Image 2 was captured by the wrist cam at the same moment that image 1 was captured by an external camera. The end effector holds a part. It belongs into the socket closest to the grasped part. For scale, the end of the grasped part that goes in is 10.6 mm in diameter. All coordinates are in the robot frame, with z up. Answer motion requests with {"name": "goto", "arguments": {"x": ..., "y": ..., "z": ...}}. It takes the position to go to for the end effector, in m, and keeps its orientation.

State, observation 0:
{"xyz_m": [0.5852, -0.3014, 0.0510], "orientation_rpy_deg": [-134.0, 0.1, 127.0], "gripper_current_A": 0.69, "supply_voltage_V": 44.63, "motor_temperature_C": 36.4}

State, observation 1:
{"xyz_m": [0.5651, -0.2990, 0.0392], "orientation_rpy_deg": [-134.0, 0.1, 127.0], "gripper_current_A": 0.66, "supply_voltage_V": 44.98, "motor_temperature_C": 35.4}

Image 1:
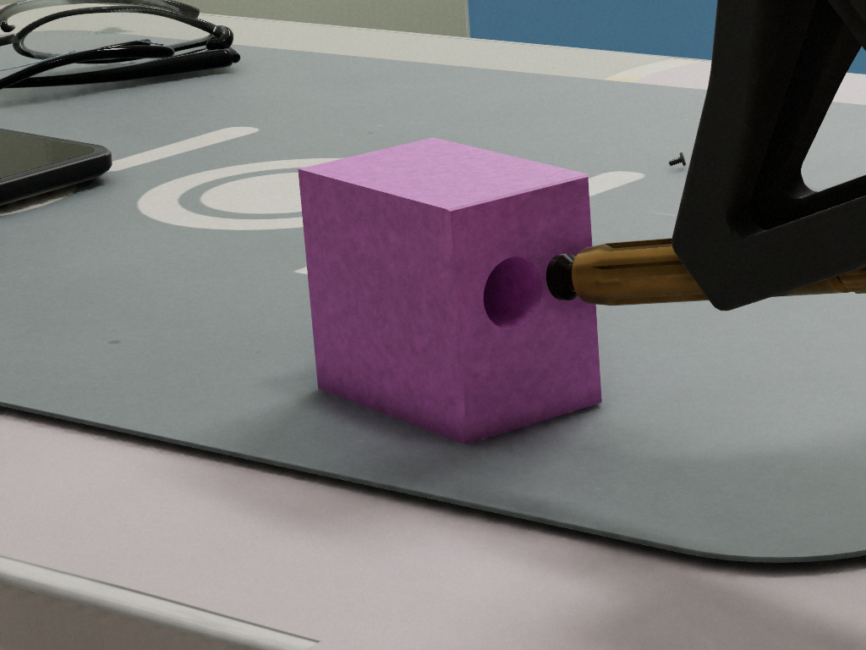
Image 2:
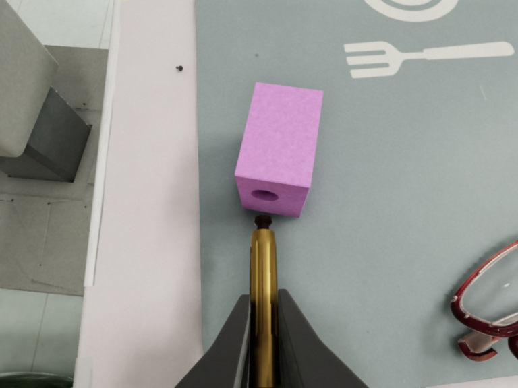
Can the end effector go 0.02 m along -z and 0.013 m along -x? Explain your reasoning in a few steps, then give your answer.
Now at [0.5651, -0.2990, 0.0392]
Move by [-0.0130, 0.0000, -0.0200]
x: 0.5651 - 0.0130 = 0.5521
y: -0.2990 + 0.0000 = -0.2990
z: 0.0392 - 0.0200 = 0.0192
=> {"name": "goto", "arguments": {"x": 0.5521, "y": -0.2990, "z": 0.0192}}
